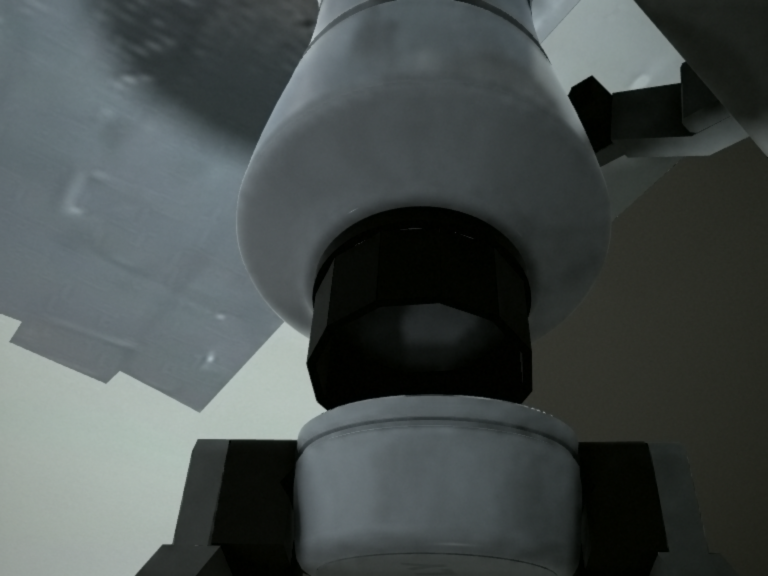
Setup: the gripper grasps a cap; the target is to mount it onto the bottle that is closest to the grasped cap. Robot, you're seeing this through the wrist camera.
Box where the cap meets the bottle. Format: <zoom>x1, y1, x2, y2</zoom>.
<zoom>220, 146, 650, 576</zoom>
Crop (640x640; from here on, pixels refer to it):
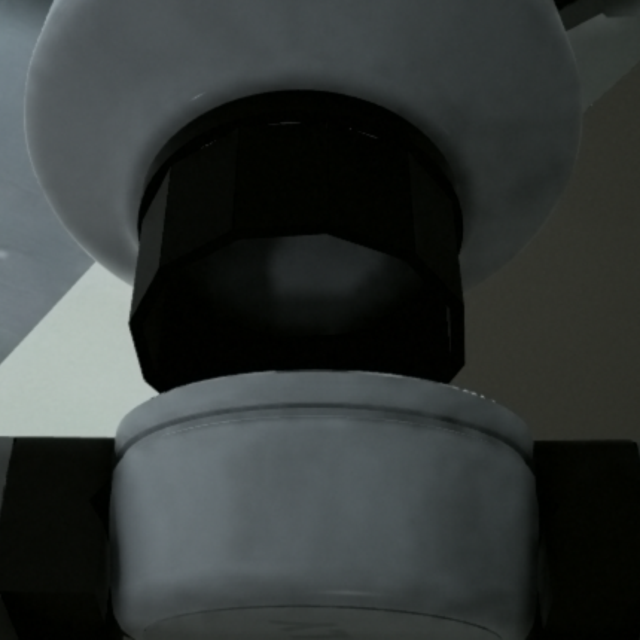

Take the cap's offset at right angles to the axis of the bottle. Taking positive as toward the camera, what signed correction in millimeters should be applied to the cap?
+3 mm

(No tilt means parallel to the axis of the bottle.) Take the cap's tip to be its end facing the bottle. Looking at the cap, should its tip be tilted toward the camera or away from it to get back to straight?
away

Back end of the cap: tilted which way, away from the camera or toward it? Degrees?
Away from the camera, 18.7°
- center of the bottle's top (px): [297, 344]
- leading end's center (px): [322, 442]
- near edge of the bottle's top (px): [296, 221]
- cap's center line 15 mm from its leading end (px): [321, 599]
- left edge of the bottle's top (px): [128, 342]
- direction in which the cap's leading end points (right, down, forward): [0.03, -0.88, 0.47]
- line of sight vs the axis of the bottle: 49.0 degrees
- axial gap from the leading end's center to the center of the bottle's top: 10 mm
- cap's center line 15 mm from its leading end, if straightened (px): [323, 579]
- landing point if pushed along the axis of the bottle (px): [322, 361]
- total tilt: 18.7 degrees
